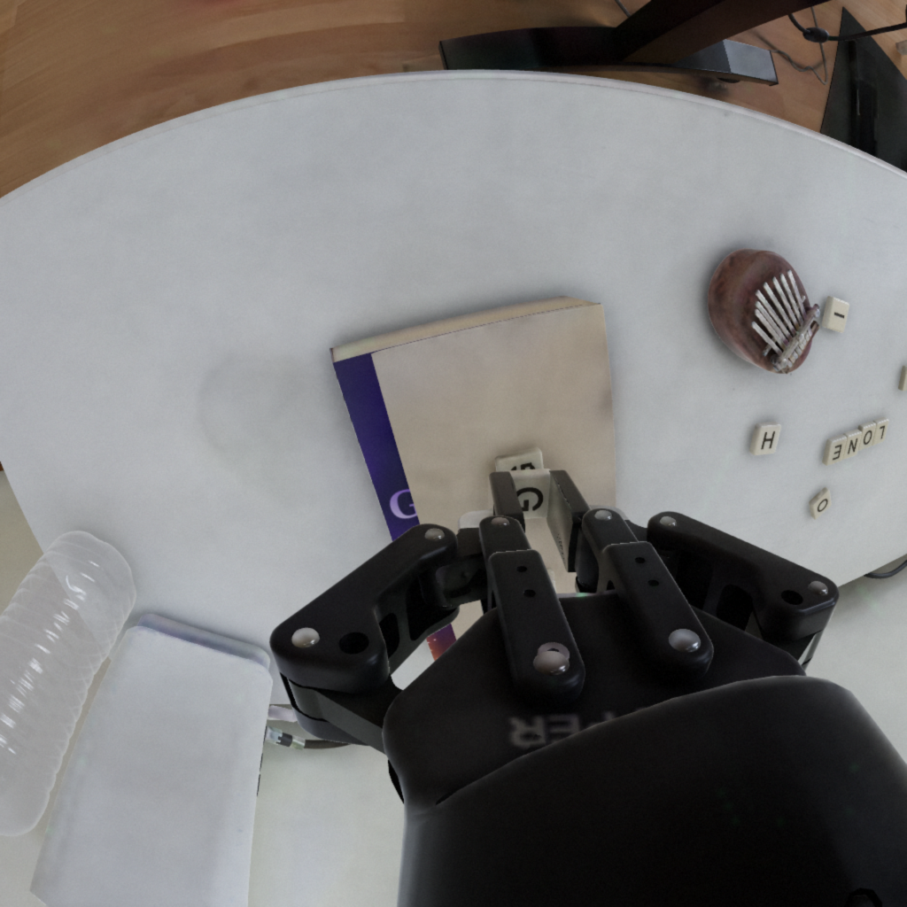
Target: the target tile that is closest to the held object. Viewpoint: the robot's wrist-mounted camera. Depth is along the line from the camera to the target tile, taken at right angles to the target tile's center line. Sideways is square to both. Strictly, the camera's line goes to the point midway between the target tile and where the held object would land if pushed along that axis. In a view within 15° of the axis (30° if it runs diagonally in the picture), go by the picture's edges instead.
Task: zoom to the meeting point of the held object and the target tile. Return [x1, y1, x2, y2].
[440, 420, 580, 560]
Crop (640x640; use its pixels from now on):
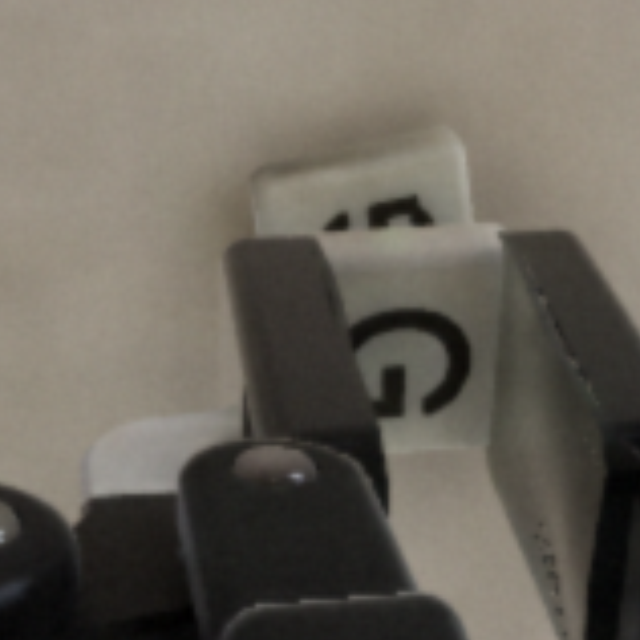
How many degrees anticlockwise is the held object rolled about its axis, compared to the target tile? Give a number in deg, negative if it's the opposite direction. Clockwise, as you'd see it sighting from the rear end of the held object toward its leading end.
-8
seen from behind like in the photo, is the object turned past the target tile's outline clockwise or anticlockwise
clockwise
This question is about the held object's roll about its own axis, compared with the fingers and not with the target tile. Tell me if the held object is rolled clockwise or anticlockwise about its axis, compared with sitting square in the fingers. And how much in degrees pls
1° anticlockwise
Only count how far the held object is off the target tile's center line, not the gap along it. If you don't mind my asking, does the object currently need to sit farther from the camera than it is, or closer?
farther
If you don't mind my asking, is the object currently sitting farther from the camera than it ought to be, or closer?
closer
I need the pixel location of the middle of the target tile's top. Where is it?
(374,258)
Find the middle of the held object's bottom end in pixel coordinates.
(389,327)
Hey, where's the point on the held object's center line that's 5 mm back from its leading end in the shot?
(398,359)
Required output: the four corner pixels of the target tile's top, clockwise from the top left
(253,188), (466,139), (487,323), (284,371)
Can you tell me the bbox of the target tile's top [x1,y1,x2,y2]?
[253, 139, 487, 371]
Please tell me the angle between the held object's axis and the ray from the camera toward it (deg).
33
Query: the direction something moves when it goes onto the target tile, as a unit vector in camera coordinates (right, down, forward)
[-0.11, -0.44, 0.89]
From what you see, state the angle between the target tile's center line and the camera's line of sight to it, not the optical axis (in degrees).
33
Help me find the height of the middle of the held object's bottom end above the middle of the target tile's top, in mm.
14.7
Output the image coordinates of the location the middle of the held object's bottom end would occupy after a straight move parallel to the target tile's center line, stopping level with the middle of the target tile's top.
(348,243)
